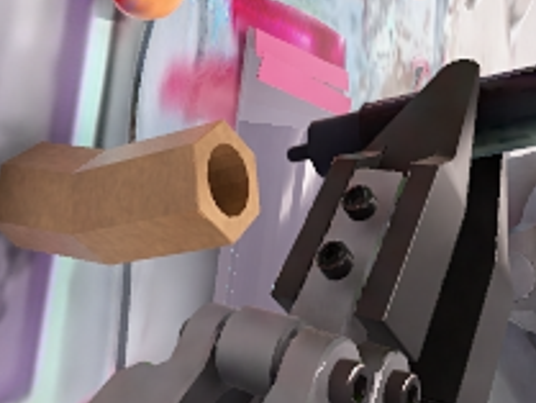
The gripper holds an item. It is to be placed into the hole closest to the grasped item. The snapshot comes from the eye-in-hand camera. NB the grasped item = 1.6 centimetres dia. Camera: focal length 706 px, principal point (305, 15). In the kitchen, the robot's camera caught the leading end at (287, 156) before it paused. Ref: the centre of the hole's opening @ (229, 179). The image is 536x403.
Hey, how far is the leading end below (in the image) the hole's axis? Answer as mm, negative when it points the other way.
-2.4
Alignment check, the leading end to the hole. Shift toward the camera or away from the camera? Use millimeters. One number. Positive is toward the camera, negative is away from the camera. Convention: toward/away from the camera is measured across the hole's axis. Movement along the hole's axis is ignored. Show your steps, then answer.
Leading end at (287, 156), hole at (229, 179)
Gap along the axis ≈ 23.4 mm
Pushed straight in, it lands at (203, 174)
Its miss has a component of 24.8 px toward the camera
Scale that way ≈ 2.33 px/mm
Offset = 24.8 / 2.33 = 10.6 mm
Answer: -10.6
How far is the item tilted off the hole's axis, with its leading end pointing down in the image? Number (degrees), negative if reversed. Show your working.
Leading end at (287, 156)
50 mm back along its center line: (507, 111)
If it were straight, that would be at (506, 106)
The difference has a component of 4.6 px down in the image
At about 5.2 px/mm, that's 4.6 / 5.2 = 0.9 mm
Its rear end leans asin(0.9 / 50) = 1° that way, so its leading end points up in the image
Answer: -1
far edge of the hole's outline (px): (248, 175)
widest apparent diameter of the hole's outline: 75 px
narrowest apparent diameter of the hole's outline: 41 px
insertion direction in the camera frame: [-0.87, 0.27, 0.41]
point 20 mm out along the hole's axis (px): (297, 164)
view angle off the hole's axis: 57 deg
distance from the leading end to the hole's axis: 10.9 mm
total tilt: 1 deg
